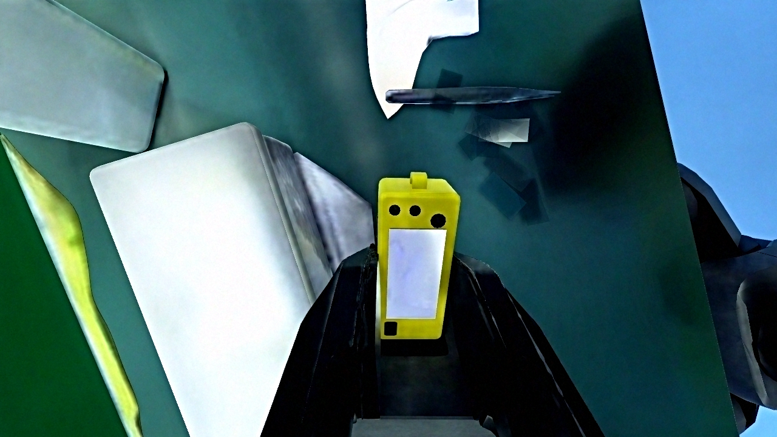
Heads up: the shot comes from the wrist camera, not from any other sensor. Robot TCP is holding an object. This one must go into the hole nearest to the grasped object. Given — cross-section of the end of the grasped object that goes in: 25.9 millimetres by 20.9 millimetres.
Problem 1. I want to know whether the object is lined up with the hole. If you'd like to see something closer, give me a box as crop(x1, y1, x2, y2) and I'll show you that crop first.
crop(240, 137, 540, 437)
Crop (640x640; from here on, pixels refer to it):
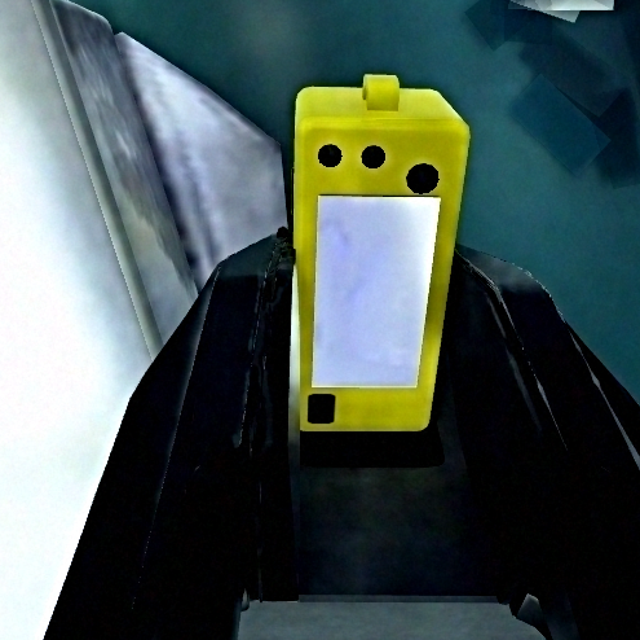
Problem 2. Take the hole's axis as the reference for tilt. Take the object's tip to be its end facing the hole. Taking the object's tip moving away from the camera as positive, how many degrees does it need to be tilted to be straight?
5°
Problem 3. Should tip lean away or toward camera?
away
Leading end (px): (355, 394)
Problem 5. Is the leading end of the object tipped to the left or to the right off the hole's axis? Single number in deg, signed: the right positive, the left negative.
1
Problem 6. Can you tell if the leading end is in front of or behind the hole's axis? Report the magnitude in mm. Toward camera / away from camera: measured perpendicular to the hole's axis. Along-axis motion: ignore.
2 mm behind
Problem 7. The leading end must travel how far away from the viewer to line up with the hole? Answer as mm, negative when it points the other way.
-2
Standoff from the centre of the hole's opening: 2 mm
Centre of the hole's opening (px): (363, 412)
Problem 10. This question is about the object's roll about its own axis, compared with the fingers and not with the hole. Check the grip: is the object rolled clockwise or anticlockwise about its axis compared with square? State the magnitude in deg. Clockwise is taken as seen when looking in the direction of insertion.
2° anticlockwise
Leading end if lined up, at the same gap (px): (364, 404)
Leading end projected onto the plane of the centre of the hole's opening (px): (355, 402)
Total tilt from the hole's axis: 5°
